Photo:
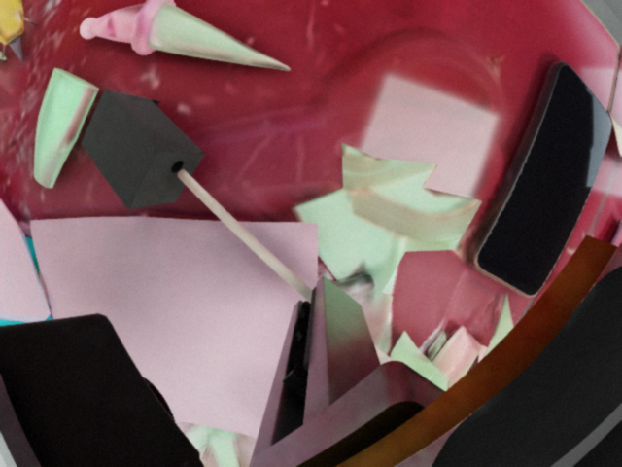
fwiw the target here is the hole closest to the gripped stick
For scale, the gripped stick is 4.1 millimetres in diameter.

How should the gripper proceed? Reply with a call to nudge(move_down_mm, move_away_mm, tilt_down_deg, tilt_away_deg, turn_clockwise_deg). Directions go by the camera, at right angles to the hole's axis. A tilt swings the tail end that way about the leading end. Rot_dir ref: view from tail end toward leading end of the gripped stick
nudge(-0.7, -0.3, 1, 1, 0)
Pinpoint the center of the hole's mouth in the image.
(177, 166)
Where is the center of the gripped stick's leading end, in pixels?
(180, 172)
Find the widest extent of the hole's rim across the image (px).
15 px
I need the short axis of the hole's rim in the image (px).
8 px
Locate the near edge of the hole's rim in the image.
(174, 163)
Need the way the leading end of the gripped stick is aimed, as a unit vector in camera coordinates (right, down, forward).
[-0.74, -0.66, 0.08]
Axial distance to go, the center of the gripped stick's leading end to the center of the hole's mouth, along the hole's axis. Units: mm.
3.2 mm
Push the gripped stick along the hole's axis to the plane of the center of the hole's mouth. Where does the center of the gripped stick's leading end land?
(176, 168)
